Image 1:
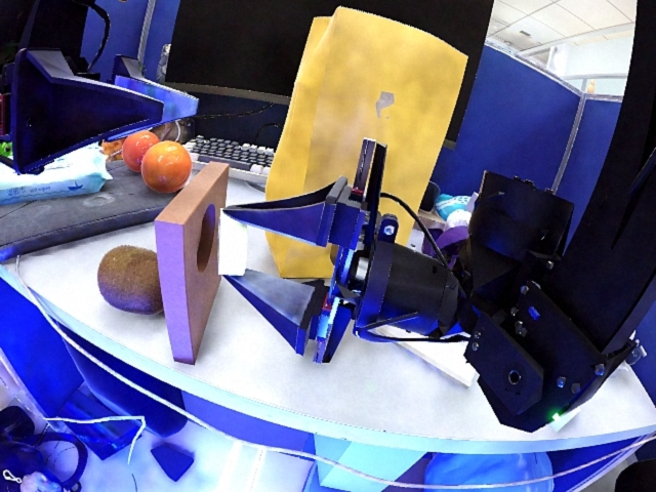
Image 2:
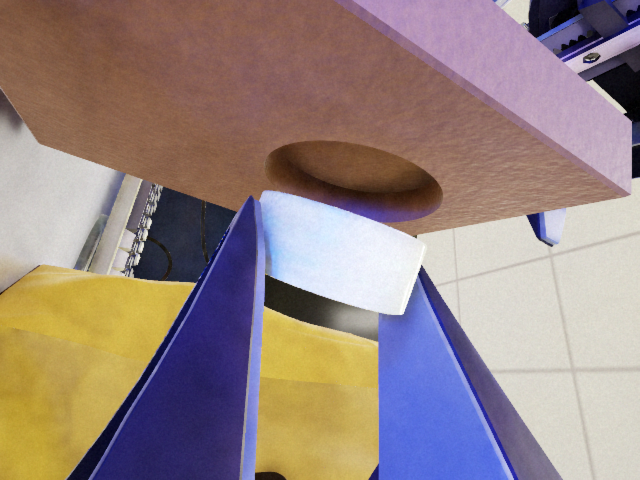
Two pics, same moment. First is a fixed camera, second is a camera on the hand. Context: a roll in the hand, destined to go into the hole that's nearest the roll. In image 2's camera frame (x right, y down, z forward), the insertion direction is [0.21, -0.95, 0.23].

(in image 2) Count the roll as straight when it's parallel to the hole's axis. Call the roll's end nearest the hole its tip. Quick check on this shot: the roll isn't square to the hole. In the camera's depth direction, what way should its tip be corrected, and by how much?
Away from the camera, 12.5°
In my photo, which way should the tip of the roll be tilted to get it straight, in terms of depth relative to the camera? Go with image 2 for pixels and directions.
Away from the camera
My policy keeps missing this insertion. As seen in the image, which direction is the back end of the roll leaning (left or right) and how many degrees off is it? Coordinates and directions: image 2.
Left, 6.9 degrees
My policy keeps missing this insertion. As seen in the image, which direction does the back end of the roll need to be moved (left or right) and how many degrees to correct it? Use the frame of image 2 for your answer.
Right, 6.9 degrees
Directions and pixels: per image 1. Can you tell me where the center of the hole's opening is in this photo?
(206, 238)
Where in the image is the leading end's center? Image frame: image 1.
(218, 241)
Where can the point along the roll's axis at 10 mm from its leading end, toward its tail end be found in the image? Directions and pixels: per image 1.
(232, 241)
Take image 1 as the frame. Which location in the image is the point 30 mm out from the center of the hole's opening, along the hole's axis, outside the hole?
(248, 245)
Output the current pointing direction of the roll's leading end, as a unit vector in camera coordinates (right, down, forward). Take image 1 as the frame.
[-0.92, -0.03, -0.38]
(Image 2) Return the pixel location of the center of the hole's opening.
(350, 190)
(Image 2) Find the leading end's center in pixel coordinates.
(344, 219)
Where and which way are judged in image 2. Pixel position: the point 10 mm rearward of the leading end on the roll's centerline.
(331, 255)
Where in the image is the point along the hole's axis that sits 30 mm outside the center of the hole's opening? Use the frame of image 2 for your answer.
(327, 299)
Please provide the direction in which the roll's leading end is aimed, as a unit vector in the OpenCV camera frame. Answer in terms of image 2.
[0.32, -0.95, 0.01]
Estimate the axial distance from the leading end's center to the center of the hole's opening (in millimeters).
9
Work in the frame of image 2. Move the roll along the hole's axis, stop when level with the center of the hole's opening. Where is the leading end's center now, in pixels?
(350, 189)
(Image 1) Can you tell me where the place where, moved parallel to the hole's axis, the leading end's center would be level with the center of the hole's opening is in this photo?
(206, 239)
